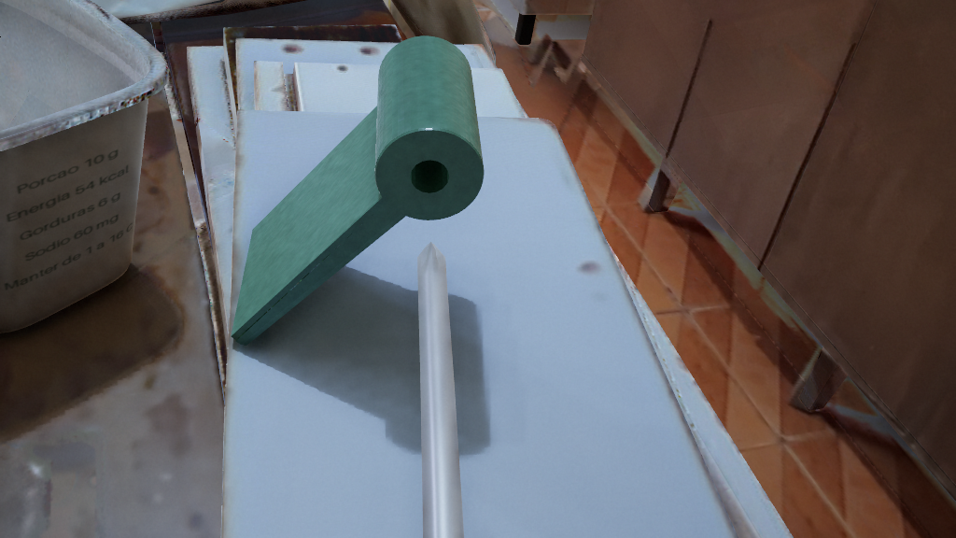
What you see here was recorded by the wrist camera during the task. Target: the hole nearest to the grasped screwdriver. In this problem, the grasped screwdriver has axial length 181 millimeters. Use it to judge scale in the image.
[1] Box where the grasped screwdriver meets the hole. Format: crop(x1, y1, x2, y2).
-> crop(300, 100, 590, 390)
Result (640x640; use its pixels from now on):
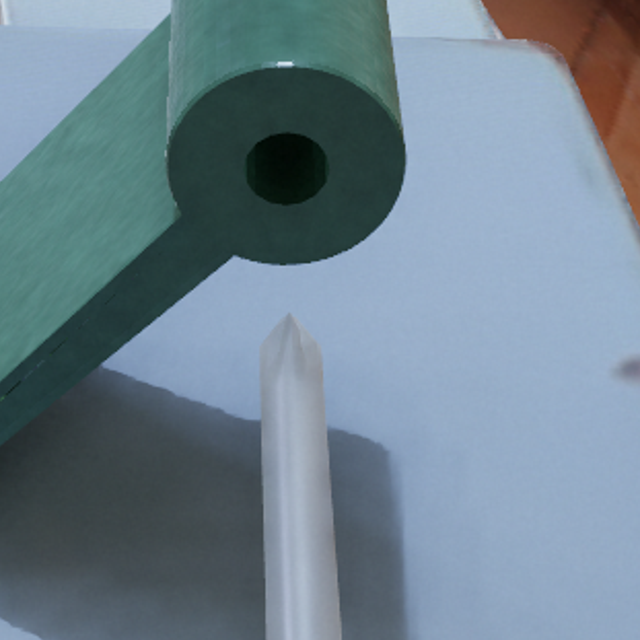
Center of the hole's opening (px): [286, 169]
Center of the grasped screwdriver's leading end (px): [289, 316]
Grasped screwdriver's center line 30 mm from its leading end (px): [298, 548]
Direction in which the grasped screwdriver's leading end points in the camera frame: [-0.06, -0.55, 0.83]
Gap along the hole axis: 23.9 mm
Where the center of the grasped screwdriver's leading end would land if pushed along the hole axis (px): [282, 153]
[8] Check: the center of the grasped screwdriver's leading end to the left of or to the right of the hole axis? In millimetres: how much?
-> Left, 0.3 mm
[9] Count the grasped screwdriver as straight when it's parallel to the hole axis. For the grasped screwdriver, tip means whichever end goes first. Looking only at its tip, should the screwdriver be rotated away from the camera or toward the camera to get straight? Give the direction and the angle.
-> Toward the camera, 5°
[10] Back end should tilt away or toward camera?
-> away
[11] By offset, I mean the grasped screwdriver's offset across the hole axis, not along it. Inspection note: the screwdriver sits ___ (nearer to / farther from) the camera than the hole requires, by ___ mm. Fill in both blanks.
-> Nearer to, 1.7 mm
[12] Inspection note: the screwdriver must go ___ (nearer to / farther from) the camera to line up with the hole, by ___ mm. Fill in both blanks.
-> Farther from, 1.7 mm
